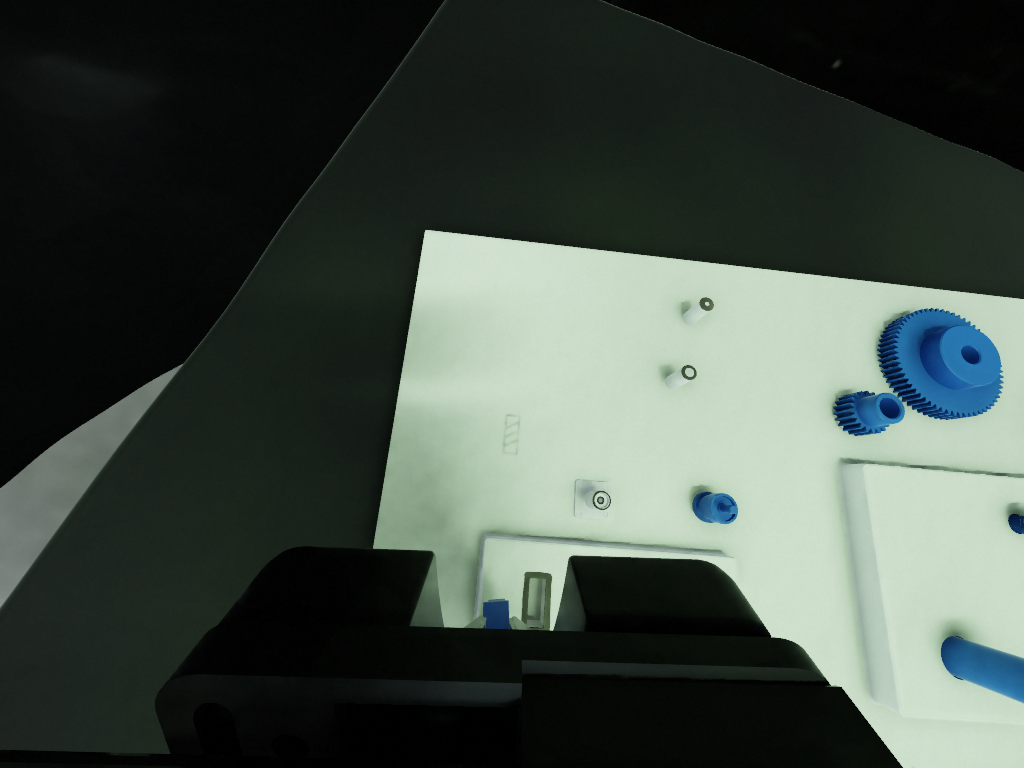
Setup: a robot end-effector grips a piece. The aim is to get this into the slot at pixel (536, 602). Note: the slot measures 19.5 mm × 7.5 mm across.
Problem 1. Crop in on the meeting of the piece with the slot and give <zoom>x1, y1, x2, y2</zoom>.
<zoom>400, 530, 570, 700</zoom>
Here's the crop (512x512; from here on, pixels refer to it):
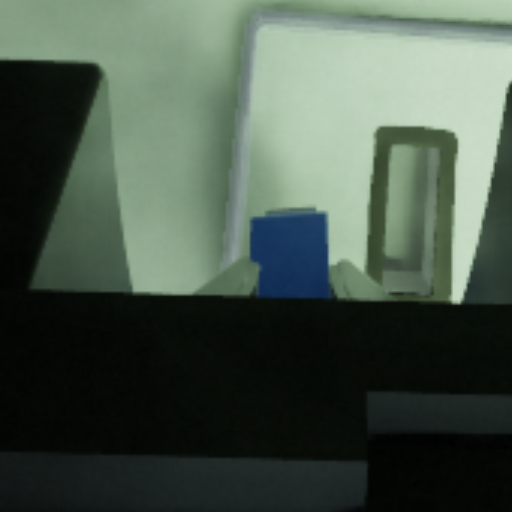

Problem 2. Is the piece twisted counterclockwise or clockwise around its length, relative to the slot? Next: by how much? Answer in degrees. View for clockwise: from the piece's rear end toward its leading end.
9 degrees counterclockwise

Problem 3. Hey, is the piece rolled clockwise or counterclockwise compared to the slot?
Counterclockwise

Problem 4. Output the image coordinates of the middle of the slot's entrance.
(411,219)

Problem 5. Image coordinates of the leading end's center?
(295,286)

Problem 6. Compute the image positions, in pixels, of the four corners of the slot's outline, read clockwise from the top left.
(390,143), (441,147), (432,297), (380,293)

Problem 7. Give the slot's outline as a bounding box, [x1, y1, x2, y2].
[380, 143, 441, 297]

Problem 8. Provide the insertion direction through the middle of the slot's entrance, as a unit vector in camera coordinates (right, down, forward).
[-0.07, 0.26, 0.96]

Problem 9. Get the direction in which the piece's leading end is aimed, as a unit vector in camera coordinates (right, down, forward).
[-0.02, 0.29, 0.96]

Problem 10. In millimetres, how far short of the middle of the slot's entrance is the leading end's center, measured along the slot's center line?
14 mm

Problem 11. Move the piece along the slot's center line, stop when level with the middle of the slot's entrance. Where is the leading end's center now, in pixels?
(291,253)
